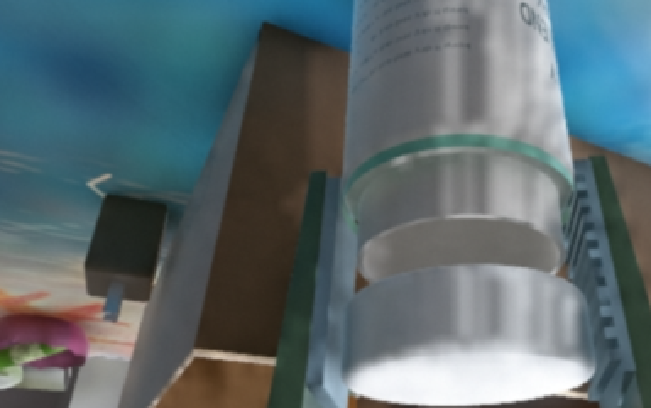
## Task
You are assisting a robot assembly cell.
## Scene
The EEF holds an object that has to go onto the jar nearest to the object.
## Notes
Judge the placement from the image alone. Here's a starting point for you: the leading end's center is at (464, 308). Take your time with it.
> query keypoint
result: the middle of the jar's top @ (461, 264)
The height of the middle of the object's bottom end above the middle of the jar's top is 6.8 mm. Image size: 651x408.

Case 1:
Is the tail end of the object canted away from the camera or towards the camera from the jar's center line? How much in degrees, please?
1 deg away
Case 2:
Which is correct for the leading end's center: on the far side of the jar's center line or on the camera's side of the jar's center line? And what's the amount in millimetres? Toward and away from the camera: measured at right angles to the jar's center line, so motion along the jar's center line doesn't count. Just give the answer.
7.5 mm to the far side
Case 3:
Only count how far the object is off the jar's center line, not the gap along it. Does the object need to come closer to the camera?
Yes.
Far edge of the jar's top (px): (462, 302)
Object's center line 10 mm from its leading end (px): (466, 355)
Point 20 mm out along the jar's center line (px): (465, 361)
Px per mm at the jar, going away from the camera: 2.0
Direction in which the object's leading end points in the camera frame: [-0.03, -0.88, 0.48]
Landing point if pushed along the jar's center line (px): (463, 278)
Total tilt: 1 deg
